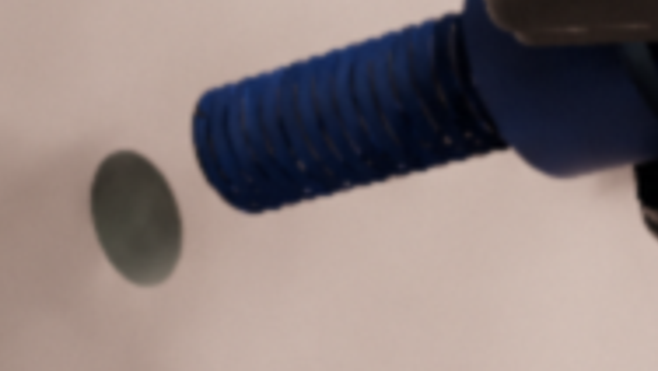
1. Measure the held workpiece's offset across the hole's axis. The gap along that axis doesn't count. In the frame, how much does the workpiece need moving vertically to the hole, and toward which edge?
2.6 mm, toward the bottom edge

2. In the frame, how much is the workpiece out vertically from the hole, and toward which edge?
2.6 mm, toward the top edge

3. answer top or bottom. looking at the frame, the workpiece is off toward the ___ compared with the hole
top
